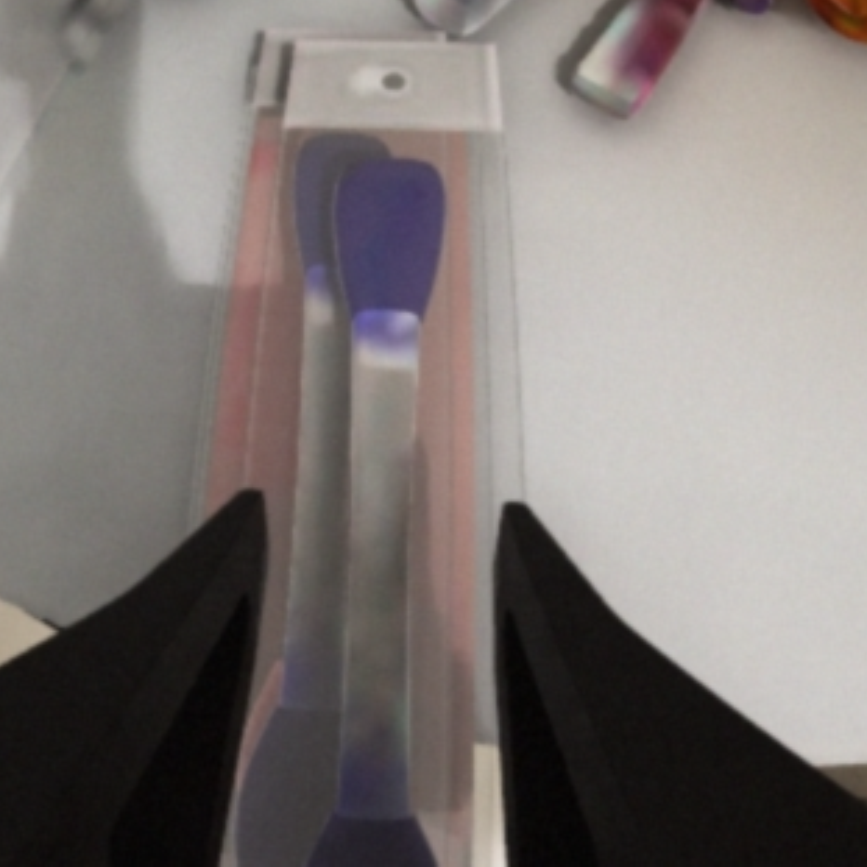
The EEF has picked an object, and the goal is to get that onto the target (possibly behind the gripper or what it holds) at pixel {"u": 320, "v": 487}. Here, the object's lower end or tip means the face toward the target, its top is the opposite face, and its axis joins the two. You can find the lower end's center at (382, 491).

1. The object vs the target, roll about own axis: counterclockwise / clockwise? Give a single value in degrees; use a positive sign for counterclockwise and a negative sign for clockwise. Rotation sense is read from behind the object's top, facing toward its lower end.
0

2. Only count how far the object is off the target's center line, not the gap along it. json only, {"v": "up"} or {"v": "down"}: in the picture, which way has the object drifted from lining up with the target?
{"v": "down"}

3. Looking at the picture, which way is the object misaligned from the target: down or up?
Down

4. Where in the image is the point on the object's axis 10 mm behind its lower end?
(381, 477)

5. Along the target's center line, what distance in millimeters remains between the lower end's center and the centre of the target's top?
Unclear from nearly end-on: about 0 to 5 mm. A side view would help.

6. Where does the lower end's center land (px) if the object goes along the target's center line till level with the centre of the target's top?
(382, 494)

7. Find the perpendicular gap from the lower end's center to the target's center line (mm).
10 mm
